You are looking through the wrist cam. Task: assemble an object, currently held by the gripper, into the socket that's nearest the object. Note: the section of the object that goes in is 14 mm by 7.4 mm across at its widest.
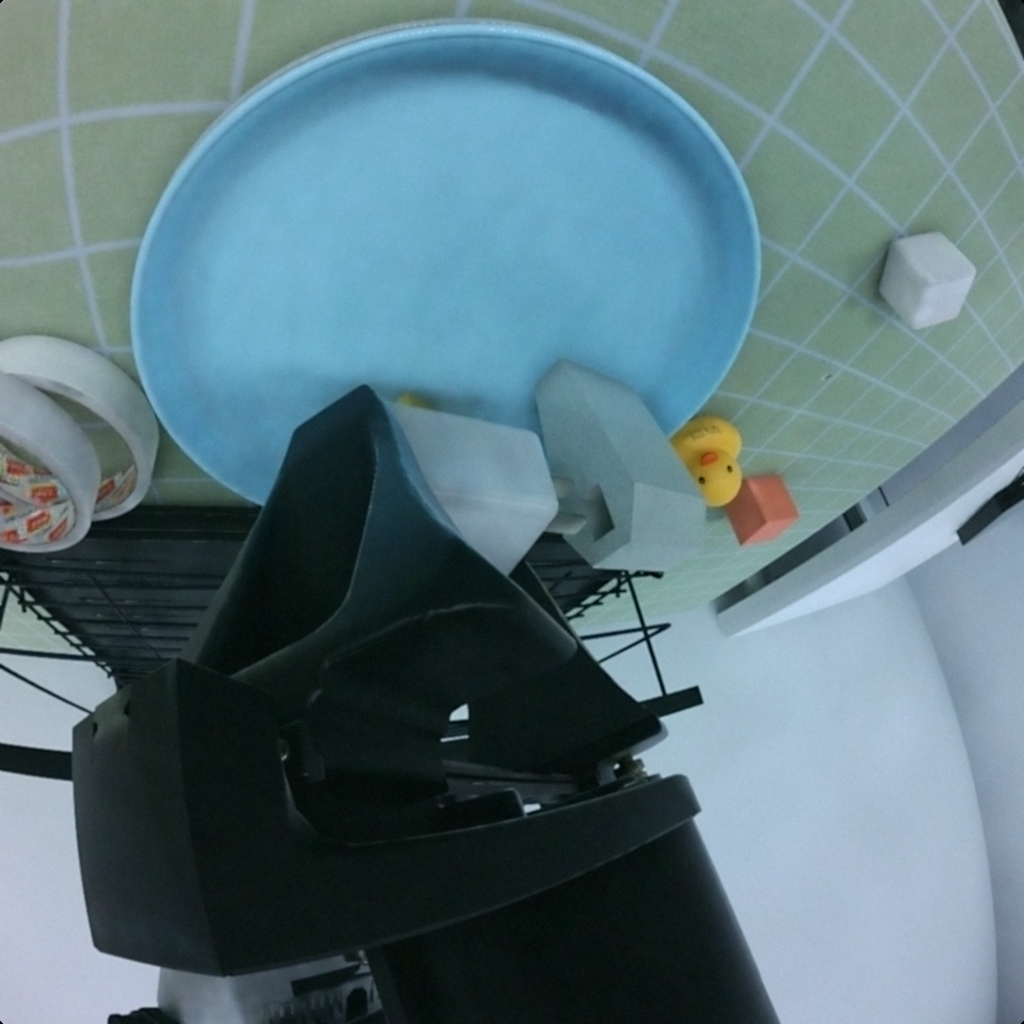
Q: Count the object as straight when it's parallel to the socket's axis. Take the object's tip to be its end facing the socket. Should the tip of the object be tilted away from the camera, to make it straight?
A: Yes

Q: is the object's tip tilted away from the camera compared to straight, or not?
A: no

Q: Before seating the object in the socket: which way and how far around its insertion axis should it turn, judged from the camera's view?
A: clockwise 6°

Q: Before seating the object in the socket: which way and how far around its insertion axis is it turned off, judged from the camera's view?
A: counterclockwise 6°

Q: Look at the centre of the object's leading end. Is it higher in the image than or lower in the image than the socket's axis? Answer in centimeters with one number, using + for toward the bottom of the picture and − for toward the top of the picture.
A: -0.05

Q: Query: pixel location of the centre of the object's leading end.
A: (576, 506)

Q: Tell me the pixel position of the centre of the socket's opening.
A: (597, 512)

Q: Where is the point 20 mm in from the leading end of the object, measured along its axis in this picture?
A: (511, 496)

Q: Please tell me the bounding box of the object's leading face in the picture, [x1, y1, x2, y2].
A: [564, 479, 589, 535]

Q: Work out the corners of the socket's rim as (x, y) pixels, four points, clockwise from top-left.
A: (580, 497), (598, 482), (615, 528), (594, 542)

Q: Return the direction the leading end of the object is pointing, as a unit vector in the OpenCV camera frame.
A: [0.89, 0.13, 0.43]

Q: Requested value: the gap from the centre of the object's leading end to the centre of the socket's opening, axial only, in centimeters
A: 0.78 cm

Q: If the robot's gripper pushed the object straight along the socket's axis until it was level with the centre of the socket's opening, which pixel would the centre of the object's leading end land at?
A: (595, 510)

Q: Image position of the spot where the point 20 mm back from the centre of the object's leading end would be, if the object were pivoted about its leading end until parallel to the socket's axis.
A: (518, 497)
